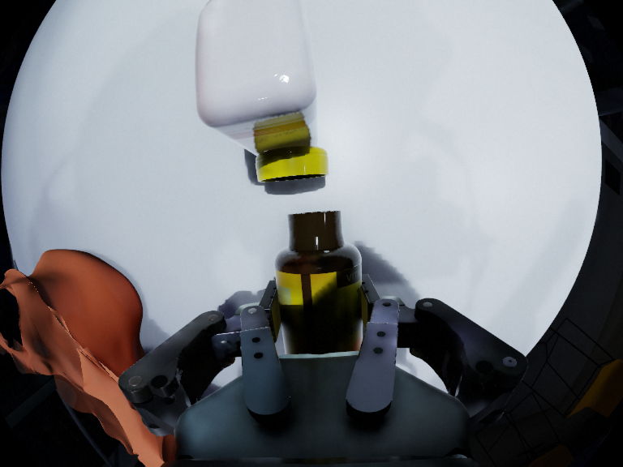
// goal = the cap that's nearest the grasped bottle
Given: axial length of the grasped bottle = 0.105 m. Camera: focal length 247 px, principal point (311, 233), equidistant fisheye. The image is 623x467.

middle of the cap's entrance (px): (293, 178)
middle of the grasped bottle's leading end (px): (314, 212)
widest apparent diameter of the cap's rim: 66 px
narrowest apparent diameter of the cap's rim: 4 px
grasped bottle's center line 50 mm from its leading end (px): (320, 296)
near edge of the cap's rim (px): (292, 175)
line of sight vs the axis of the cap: 87°
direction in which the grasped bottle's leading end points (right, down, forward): [-0.07, -0.99, -0.10]
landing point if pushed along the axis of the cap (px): (310, 176)
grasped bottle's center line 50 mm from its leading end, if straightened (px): (321, 294)

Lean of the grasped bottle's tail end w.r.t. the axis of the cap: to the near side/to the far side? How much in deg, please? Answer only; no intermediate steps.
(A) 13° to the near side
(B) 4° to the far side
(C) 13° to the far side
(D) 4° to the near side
D

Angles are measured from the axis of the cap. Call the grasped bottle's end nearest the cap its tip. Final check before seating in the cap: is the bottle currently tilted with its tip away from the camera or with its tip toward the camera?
It is tilted with its tip 4° away from the camera.

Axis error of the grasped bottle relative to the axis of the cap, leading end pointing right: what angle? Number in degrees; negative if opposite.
1

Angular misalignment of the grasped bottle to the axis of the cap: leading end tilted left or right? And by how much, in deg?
right, 1°

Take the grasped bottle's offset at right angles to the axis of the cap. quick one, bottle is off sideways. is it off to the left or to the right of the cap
to the right

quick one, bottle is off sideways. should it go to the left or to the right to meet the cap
to the left
